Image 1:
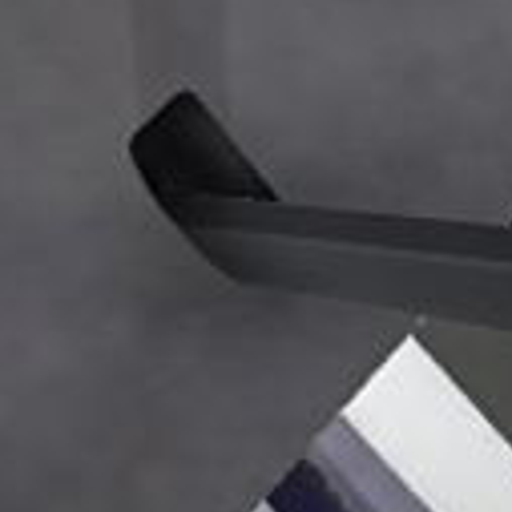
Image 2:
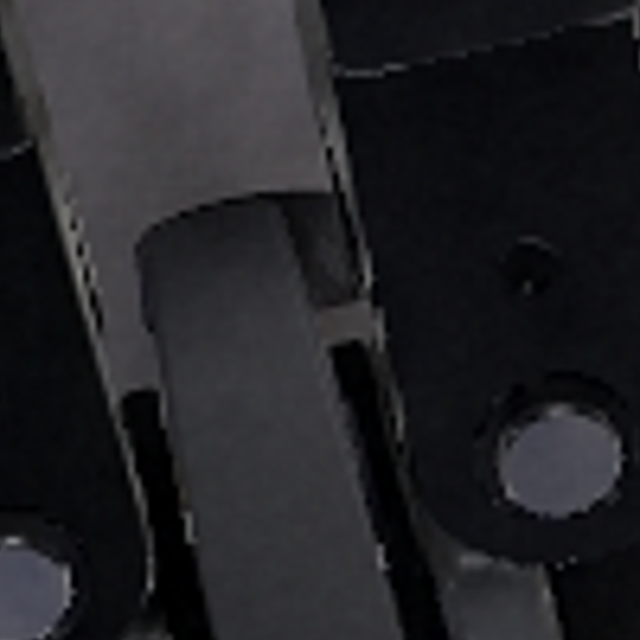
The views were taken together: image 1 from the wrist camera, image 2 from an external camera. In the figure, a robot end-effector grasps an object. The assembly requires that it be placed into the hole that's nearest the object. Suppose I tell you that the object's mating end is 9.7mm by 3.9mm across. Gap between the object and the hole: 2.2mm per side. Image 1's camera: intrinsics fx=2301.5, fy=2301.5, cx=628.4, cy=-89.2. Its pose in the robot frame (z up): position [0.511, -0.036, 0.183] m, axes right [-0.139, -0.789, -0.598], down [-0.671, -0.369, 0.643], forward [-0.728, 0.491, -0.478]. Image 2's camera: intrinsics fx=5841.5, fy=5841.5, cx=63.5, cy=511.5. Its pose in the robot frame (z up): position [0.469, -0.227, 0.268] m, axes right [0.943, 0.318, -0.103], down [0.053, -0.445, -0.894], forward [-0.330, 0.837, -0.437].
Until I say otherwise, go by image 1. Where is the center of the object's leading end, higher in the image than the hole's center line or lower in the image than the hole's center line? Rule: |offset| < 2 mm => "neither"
lower
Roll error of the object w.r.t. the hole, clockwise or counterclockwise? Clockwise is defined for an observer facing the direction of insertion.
counterclockwise
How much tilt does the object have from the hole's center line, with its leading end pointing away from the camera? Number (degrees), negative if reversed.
-11
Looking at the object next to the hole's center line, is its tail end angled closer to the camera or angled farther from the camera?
farther
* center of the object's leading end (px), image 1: (206, 238)
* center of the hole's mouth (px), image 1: (202, 180)
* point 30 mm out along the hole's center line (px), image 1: (391, 204)
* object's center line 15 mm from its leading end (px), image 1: (326, 257)
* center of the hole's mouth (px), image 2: (252, 258)
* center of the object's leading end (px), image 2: (210, 226)
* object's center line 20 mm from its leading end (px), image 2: (251, 401)
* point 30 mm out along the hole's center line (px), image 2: (389, 457)
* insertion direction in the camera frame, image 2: [-0.22, -0.41, 0.89]
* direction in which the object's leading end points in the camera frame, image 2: [-0.09, -0.53, 0.84]
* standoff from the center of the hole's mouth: 2 mm
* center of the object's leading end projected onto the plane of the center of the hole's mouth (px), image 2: (201, 212)
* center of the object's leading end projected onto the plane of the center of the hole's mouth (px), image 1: (193, 236)
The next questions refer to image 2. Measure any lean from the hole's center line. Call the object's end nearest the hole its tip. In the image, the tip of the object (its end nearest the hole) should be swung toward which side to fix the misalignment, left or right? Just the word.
left
